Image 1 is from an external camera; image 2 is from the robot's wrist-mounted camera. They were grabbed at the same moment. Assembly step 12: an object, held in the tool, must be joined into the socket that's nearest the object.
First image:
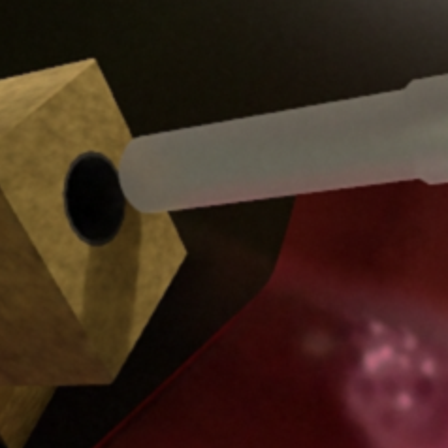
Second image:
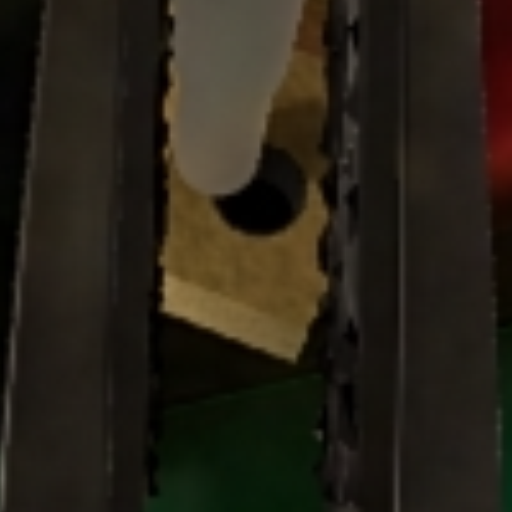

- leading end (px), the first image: [138, 175]
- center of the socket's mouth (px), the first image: [96, 198]
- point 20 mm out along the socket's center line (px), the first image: [242, 177]
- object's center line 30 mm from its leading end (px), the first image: [359, 141]
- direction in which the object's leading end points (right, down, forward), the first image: [-0.92, 0.16, 0.35]
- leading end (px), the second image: [216, 157]
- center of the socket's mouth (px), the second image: [259, 190]
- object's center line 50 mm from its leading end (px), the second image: [236, 7]
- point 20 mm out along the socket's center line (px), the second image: [270, 143]
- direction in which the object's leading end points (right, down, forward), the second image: [-0.12, 0.30, 0.95]
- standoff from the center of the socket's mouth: 2.3 mm
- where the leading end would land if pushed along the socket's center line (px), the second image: [215, 162]
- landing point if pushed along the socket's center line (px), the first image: [123, 178]
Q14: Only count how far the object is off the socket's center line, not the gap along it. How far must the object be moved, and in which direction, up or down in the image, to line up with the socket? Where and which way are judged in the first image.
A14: 2.0 mm down
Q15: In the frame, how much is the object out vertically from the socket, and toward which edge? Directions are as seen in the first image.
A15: 2.0 mm, toward the top edge
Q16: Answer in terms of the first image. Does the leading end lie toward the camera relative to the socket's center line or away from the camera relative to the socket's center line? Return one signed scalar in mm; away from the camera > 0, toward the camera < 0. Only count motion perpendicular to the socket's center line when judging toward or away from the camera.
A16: 5.9
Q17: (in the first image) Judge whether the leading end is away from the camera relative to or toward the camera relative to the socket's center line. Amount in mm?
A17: away, 5.9 mm
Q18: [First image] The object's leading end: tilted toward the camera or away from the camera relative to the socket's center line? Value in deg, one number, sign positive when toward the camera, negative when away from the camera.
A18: 0
